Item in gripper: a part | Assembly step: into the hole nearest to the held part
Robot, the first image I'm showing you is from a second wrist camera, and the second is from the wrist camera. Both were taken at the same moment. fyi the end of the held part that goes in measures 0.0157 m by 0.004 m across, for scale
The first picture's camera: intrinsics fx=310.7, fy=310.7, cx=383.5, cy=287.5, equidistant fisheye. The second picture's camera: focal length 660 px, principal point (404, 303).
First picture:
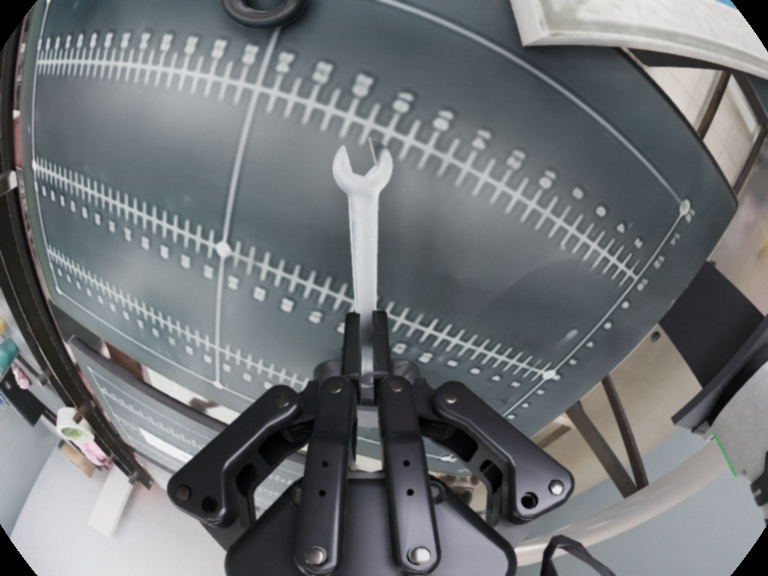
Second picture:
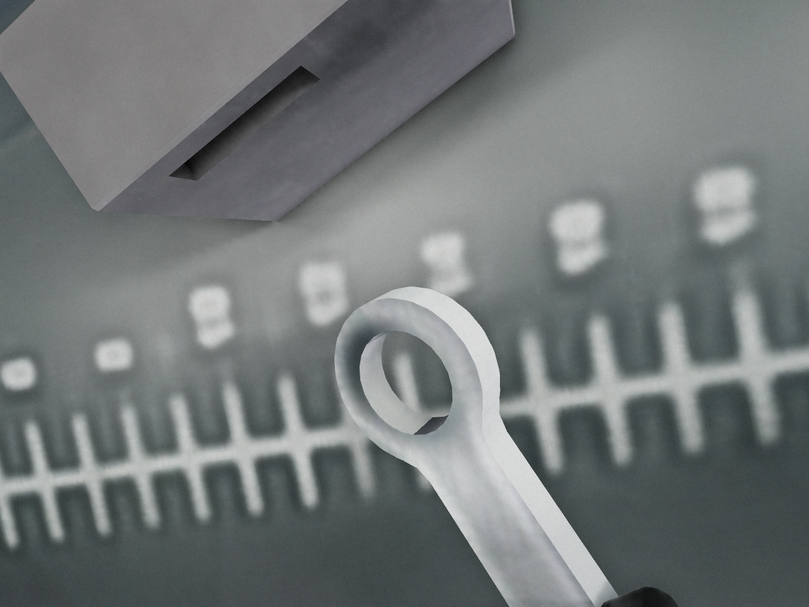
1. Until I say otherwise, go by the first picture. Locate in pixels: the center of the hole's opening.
(371, 402)

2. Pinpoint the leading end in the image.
(368, 384)

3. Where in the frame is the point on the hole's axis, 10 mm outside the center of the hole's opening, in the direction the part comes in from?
(371, 393)

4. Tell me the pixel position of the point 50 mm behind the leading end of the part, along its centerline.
(365, 319)

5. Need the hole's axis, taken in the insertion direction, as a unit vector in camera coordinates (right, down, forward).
[0.00, 0.83, 0.56]

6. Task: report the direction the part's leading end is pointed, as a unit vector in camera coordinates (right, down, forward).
[-0.01, 0.82, 0.57]

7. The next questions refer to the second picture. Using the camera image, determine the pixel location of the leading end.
(368, 302)

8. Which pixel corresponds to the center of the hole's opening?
(245, 127)

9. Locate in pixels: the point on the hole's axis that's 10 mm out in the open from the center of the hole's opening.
(300, 208)

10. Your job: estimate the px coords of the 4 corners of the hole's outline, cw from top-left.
(168, 176), (300, 65), (320, 79), (196, 180)

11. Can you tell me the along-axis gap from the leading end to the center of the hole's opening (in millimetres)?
22 mm

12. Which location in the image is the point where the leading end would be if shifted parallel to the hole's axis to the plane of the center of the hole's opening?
(241, 116)

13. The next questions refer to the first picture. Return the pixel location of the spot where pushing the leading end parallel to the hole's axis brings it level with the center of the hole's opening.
(369, 405)

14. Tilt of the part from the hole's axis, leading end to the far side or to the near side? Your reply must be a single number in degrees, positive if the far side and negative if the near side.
1

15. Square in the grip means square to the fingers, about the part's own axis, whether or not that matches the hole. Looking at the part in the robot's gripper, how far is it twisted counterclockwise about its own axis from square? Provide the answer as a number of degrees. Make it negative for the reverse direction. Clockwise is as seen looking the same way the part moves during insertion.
14

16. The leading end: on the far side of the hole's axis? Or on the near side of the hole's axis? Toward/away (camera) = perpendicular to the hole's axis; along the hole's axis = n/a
near side

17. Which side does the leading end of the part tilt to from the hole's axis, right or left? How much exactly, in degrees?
left, 1°

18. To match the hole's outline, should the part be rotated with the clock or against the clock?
with

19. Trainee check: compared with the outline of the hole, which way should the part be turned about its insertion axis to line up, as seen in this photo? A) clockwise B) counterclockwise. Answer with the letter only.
A
